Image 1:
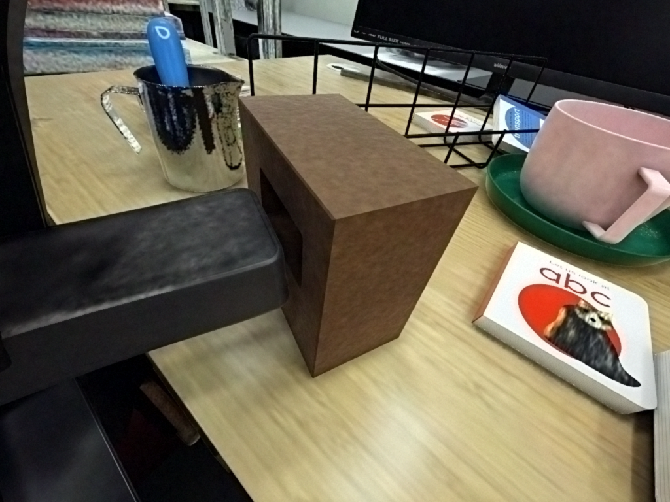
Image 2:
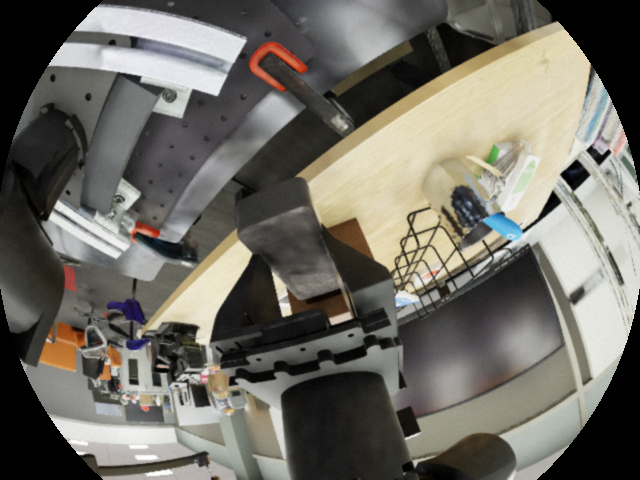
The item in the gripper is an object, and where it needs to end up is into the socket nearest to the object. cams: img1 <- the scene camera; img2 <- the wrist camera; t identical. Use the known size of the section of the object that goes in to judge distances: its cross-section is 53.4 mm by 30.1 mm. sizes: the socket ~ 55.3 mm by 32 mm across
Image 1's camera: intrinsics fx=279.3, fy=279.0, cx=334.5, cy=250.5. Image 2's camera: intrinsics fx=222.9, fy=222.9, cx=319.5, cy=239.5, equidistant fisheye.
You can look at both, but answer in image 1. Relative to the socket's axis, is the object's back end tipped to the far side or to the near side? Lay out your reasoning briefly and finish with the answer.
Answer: If it were straight, the object would be seen about 78° from end-on
It's seen about 82° from end-on
Its back end leans 82 - 78 = 4° to the far side, so its leading end points to the near side
Answer: Far side
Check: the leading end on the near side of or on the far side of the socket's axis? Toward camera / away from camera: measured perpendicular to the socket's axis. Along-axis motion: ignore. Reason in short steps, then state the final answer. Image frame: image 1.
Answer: Image 1: leading end at [273, 240], socket at [278, 224]
Image 2: leading end at [319, 282], socket at [327, 284]
Let g be the gap along the axis, d the offset away from image 1's camera, and s the offset downward in image 1
s ≈ 6.8 mm
In image 1 it looks 3.8 mm out along the axis: 0.97 g + 0.24 d - 0.01 s = 3.8
In image 2 it looks -4.7 mm across the axis (right is positive): 0.93 d - 0.37 s = -4.7
Solving: g = 4.6 mm, d = -2.3 mm
Answer: Near side
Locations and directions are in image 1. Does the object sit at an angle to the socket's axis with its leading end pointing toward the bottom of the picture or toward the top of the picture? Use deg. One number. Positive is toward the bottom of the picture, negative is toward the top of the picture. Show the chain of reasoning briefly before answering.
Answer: Leading end at [273, 240]
50 mm back along its center line: [146, 274]
If it were straight, that would be at [143, 272]
The difference has a component of 2.8 px toward the bottom of the picture
At about 2.65 px/mm, that's 2.8 / 2.65 = 1.1 mm
Its back end leans asin(1.1 / 50) = 1° that way, so its leading end points toward the top of the picture
Answer: -1
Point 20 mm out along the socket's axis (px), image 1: [233, 234]
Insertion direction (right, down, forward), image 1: [0.88, -0.25, 0.40]
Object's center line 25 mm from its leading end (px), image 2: [313, 272]
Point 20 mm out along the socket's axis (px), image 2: [322, 278]
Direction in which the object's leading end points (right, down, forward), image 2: [0.24, 0.54, 0.81]
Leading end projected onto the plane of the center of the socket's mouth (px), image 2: [320, 283]
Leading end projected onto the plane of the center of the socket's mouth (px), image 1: [283, 238]
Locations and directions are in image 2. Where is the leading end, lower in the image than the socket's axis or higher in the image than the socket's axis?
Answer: Higher
